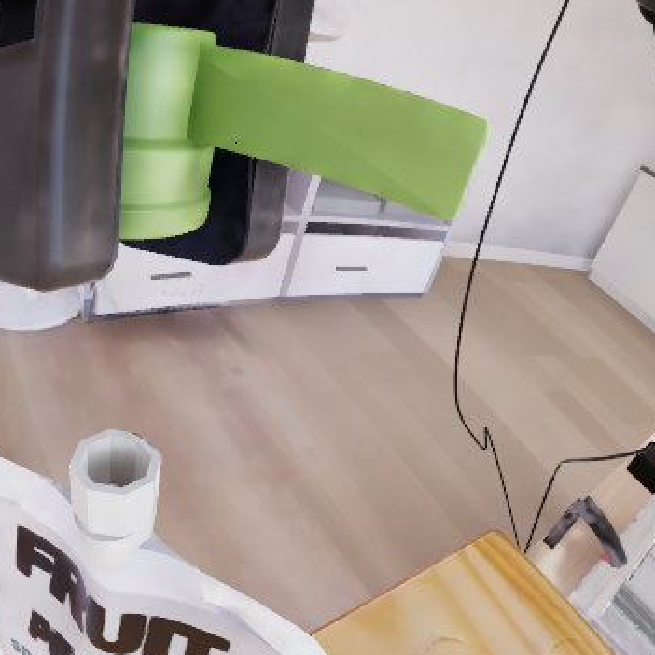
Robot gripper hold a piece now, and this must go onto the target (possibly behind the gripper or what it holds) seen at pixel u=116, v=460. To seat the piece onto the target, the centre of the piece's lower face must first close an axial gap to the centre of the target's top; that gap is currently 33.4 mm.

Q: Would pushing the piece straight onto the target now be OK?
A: No. Tilt the piece's top 4° toward the viewer, pivoting on its lower end. Shift the piece 1.7 mm to the right and 3.0 mm toward the viewer. Then slide it straight on.
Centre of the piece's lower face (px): (120, 212)
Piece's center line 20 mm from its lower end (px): (147, 23)
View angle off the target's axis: 45°
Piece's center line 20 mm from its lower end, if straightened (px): (150, 24)
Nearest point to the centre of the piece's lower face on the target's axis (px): (135, 224)
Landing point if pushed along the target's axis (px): (103, 444)
